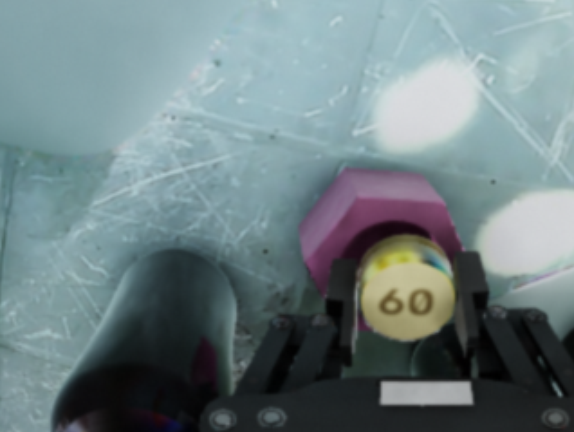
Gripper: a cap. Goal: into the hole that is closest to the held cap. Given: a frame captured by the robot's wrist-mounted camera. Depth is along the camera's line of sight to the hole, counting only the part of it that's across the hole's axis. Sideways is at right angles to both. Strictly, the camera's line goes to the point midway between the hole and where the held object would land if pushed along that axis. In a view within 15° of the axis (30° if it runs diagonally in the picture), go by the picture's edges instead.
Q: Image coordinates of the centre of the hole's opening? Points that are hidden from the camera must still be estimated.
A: (391, 269)
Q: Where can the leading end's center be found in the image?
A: (404, 275)
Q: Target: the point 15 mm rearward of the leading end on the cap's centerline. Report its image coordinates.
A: (406, 298)
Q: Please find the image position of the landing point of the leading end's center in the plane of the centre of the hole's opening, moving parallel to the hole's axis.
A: (401, 267)
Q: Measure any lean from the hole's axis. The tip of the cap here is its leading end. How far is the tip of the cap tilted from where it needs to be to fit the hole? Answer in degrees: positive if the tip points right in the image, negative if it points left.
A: +9.8°
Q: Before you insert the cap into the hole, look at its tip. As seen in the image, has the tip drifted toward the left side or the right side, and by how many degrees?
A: The right side, 9.8 degrees
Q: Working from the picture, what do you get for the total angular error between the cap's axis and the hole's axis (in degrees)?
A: 10.2 deg
